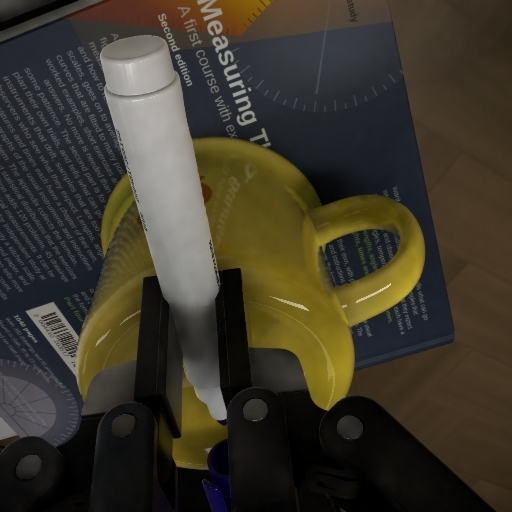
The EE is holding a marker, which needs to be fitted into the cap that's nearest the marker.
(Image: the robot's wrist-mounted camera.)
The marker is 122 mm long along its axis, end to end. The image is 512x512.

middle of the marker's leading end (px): [224, 424]
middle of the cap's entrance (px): [231, 457]
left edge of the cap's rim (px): [210, 462]
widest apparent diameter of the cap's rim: 42 px
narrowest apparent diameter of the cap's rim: 34 px
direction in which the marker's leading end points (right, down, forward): [0.10, 0.76, 0.64]
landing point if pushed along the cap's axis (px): [228, 439]
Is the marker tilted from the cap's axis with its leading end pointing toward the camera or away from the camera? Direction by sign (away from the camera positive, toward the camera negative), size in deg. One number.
+7.5
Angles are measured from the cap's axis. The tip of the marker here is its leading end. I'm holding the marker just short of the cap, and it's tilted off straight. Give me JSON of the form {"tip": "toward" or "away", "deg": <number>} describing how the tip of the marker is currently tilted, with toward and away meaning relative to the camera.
{"tip": "away", "deg": 7.5}
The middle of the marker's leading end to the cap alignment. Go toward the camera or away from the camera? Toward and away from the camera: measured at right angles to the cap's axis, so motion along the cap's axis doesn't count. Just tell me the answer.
toward
